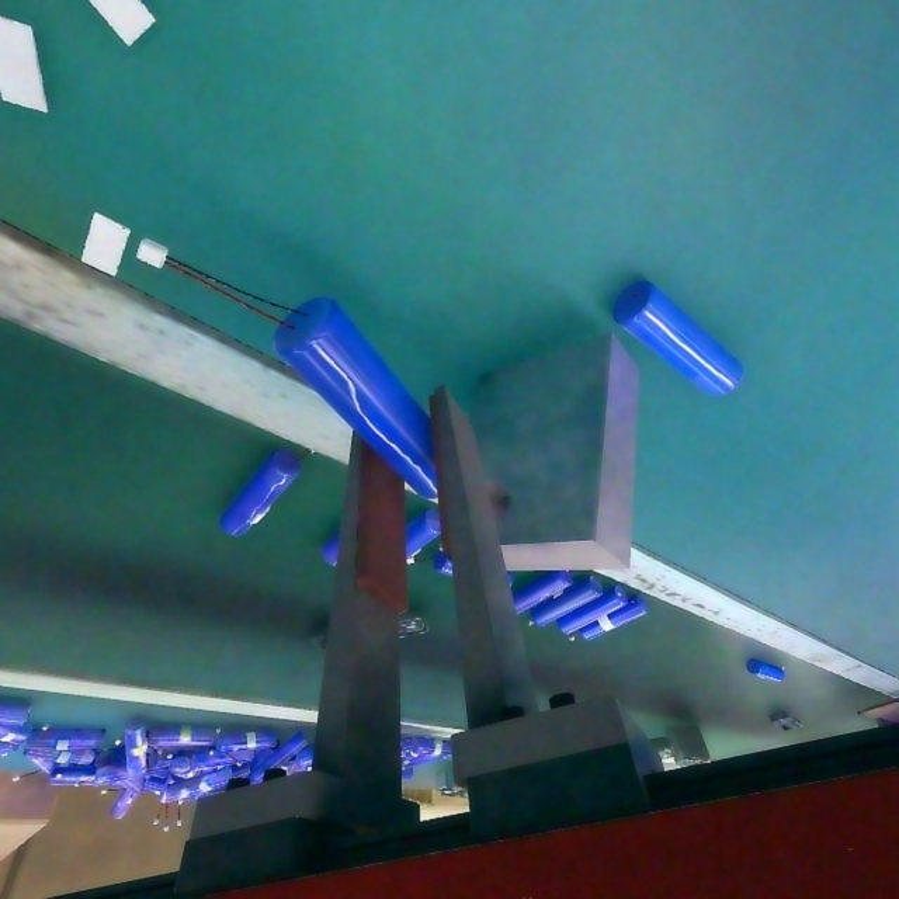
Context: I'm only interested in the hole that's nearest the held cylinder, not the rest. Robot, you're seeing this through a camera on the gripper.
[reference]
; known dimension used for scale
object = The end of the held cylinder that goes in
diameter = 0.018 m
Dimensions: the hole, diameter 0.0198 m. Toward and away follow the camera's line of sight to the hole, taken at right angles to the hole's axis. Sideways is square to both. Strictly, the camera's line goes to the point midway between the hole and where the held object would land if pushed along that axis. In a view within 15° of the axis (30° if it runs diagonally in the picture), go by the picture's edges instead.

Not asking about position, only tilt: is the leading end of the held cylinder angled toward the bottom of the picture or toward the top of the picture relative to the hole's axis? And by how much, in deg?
10° down
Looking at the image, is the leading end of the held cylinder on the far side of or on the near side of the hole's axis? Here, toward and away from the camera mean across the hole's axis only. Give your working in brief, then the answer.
Leading end at [439, 475], hole at [485, 504]
Gap along the axis ≈ 26.7 mm
Pushed straight in, it lands at [488, 509]
Its miss has a component of 5.0 px to the near side
Scale that way ≈ 2.02 px/mm
Offset = 5.0 / 2.02 = 2.5 mm
Answer: near side
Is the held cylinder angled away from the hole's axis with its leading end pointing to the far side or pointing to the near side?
far side
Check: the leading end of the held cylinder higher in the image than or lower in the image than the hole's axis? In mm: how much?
0.7 mm lower
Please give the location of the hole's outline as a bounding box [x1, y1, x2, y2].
[463, 479, 509, 531]
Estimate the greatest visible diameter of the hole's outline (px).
56
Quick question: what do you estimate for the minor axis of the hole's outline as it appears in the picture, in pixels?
39
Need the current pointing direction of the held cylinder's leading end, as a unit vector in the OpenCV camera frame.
[0.46, 0.56, 0.69]
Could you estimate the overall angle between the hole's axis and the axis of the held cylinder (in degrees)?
12
